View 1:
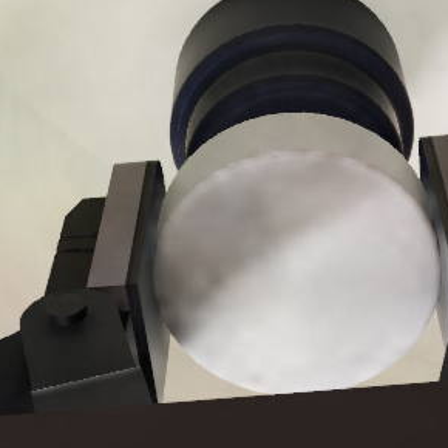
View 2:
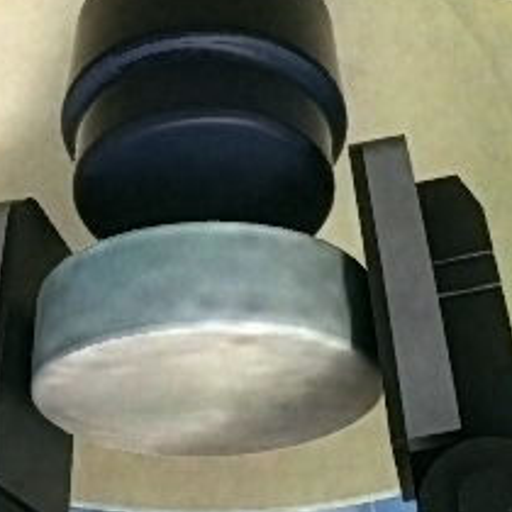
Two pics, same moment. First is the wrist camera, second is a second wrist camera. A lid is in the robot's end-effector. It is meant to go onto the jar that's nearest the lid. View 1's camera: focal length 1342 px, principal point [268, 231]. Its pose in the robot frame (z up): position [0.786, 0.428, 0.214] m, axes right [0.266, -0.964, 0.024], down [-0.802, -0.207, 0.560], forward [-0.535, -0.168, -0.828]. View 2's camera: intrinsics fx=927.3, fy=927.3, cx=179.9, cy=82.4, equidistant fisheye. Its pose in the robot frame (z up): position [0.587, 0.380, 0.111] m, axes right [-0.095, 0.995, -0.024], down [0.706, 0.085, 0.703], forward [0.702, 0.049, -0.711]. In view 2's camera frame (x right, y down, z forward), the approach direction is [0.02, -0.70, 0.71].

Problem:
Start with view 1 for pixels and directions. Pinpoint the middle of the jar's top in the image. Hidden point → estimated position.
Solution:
[295, 179]
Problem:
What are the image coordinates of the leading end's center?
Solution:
[295, 236]
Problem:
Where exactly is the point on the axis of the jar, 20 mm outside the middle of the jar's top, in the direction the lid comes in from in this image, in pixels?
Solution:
[301, 253]
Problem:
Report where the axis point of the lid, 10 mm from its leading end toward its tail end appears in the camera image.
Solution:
[297, 271]
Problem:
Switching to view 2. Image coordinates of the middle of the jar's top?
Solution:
[203, 208]
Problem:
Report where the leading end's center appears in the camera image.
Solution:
[206, 308]
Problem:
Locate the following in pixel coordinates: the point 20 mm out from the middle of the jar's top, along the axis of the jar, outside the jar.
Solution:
[201, 344]
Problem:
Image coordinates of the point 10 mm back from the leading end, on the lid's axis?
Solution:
[208, 385]
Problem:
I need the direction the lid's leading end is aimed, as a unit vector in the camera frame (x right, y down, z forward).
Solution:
[-0.01, -0.75, 0.66]
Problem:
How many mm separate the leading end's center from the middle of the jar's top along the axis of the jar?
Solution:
15.3 mm
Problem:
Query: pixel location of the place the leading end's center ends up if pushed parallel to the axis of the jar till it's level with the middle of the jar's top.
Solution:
[207, 207]
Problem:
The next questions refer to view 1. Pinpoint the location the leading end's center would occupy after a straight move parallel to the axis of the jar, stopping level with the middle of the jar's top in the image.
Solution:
[291, 180]
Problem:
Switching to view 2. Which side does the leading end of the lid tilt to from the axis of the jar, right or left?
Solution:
left
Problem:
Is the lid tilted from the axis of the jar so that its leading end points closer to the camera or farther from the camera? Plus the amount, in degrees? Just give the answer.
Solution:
closer, 4 degrees
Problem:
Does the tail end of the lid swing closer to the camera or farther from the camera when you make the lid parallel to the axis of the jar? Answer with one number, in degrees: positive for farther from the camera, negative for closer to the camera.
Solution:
-4
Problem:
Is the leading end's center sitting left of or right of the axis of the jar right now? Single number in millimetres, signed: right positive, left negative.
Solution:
0.5
